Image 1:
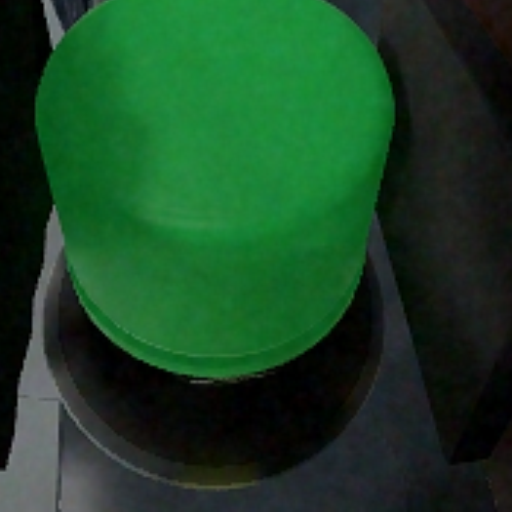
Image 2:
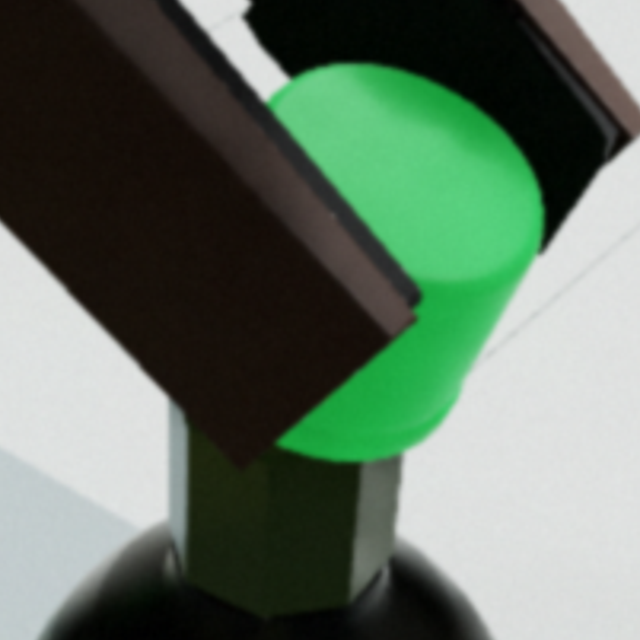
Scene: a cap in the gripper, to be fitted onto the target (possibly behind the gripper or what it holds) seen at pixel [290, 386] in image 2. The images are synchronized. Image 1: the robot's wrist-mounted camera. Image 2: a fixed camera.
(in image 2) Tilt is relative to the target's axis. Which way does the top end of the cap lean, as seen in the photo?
Right

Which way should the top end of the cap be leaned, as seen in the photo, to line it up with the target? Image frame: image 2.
Left

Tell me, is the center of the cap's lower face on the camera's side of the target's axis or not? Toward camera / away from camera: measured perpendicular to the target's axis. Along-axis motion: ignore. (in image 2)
Yes

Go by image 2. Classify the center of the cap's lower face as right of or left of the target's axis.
Right

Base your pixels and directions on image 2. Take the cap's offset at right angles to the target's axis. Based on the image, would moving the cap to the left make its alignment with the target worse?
No

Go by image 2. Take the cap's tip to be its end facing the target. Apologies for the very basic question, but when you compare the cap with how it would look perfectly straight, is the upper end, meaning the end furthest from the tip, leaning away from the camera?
No
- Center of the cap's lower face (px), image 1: (215, 243)
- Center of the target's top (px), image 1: (222, 275)
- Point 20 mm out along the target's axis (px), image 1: (228, 238)
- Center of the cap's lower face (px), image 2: (316, 340)
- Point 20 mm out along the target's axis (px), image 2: (300, 225)
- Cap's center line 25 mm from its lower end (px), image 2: (407, 169)
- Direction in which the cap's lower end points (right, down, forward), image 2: [-0.35, 0.57, 0.74]
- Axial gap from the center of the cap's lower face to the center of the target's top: 0.007 m
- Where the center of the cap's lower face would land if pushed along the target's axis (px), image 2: (312, 392)
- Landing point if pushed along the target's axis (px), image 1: (214, 255)
